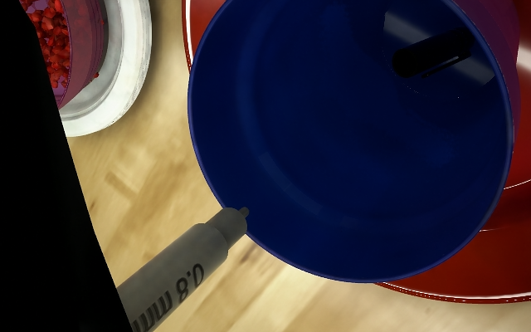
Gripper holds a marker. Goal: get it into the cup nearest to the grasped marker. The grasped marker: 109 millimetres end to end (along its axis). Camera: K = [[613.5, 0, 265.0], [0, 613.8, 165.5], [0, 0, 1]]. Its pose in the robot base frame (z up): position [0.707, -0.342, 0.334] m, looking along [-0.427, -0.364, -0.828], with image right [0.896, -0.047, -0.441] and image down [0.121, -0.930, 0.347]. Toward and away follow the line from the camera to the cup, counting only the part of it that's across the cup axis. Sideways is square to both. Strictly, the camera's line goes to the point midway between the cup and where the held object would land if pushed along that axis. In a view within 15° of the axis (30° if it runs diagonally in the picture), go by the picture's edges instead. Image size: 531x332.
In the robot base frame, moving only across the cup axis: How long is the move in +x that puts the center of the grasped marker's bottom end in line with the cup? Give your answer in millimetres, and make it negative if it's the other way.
20

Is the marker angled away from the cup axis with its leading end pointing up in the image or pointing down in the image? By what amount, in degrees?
0°

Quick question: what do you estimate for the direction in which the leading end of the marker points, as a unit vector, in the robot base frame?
[-0.01, 0.00, -1.00]

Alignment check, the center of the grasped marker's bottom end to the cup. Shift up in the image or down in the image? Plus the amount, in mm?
1 mm up

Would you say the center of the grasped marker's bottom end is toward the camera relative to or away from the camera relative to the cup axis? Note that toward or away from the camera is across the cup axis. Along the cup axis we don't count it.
Away

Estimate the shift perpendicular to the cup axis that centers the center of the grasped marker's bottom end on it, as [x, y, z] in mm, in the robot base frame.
[19.7, 19.6, 0.0]
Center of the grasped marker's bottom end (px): (246, 209)
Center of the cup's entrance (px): (332, 133)
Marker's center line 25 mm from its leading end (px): (197, 253)
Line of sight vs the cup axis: 27°
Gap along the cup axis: 13 mm
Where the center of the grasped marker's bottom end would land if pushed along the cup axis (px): (267, 191)
